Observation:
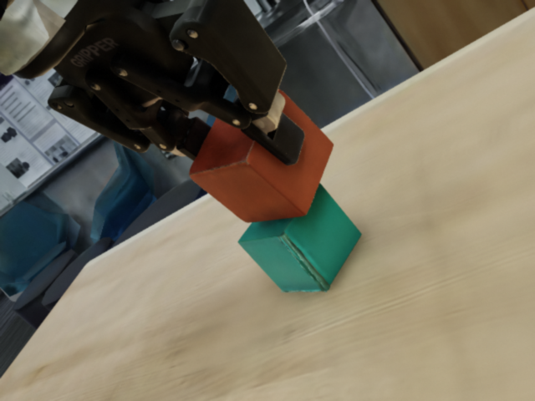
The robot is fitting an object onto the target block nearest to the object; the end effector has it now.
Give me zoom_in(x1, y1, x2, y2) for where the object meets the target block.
zoom_in(200, 50, 420, 270)
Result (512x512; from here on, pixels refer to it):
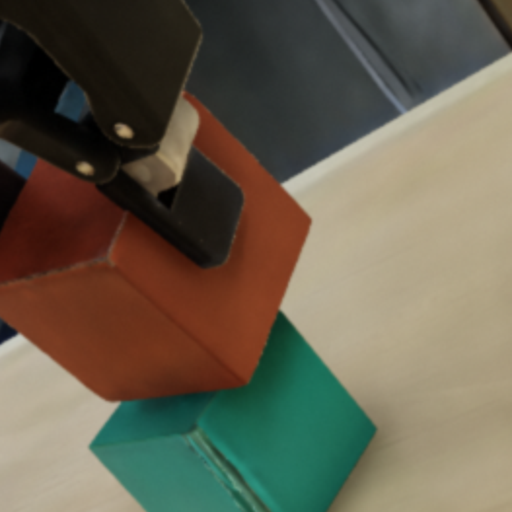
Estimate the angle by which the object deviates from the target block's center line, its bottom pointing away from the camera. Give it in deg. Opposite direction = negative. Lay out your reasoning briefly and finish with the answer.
If it were straight, the object would be seen about 70° from end-on
It's seen about 58° from end-on
Its upper end leans 70 - 58 = 12° closer to the camera, so its bottom points farther from the camera
Final answer: 12
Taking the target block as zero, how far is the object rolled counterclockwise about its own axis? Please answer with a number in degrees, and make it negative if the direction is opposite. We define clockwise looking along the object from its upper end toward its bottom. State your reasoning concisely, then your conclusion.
Across its bottom, its midline runs from [175, 397] to [241, 236]
Matched to the target block, that would run from [170, 397] to [246, 235]
So it's rolled about 4° counterclockwise
Final answer: 4
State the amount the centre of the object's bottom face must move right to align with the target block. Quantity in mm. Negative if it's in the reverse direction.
-15.8
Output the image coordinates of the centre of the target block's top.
[181, 377]
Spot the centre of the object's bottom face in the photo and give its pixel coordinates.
[209, 314]
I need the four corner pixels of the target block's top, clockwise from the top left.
[174, 329], [282, 303], [189, 433], [84, 448]
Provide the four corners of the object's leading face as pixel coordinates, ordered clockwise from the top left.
[174, 252], [315, 219], [250, 388], [107, 405]
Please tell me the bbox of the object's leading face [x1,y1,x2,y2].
[107, 219, 315, 405]
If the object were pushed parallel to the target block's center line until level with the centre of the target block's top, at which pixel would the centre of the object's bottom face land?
[229, 337]
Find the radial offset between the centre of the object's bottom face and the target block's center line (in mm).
15.8 mm
